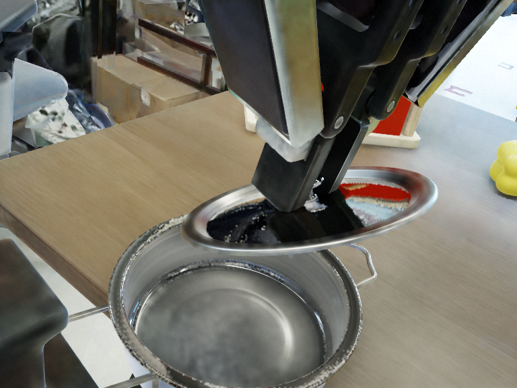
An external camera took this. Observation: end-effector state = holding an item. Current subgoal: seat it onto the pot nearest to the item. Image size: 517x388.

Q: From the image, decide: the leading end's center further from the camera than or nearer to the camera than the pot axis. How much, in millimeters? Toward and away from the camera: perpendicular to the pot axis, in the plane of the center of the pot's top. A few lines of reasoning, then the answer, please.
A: Leading end at [305, 208], pot at [239, 284]
Gap along the axis ≈ 29.8 mm
Pushed straight on, it lands at [290, 263]
Its miss has a component of 31.7 px further from the camera
Scale that way ≈ 1.65 px/mm
Offset = 31.7 / 1.65 = 19.2 mm
=> Further, 19.2 mm
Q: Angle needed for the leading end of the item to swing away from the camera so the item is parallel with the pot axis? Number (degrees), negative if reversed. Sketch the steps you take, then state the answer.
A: If it were straight, the item would be seen about 56° from end-on
It's seen about 73° from end-on
Its top leans 73 - 56 = 17° further from the camera, so its leading end points nearer to the camera
=> 17
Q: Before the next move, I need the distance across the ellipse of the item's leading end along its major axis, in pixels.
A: 219 px
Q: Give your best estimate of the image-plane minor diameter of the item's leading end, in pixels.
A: 67 px
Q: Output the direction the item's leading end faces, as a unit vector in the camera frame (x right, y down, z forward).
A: [0.18, 0.95, 0.25]
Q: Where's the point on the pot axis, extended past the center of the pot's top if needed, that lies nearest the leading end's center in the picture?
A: [250, 225]
